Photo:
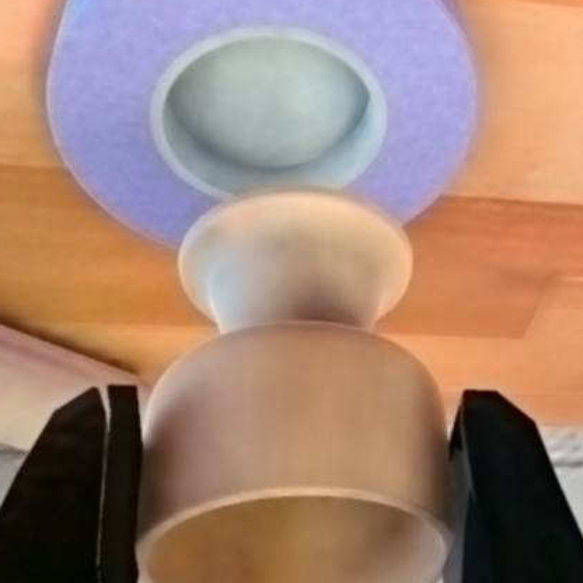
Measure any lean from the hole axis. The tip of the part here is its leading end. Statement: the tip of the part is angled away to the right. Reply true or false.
true
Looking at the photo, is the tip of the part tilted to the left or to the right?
To the right.
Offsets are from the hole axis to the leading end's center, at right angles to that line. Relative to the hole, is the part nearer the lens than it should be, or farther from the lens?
Farther
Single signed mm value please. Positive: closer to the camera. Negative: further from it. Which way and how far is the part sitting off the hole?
-2
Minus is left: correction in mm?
-5 mm
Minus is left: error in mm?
5 mm
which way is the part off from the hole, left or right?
right
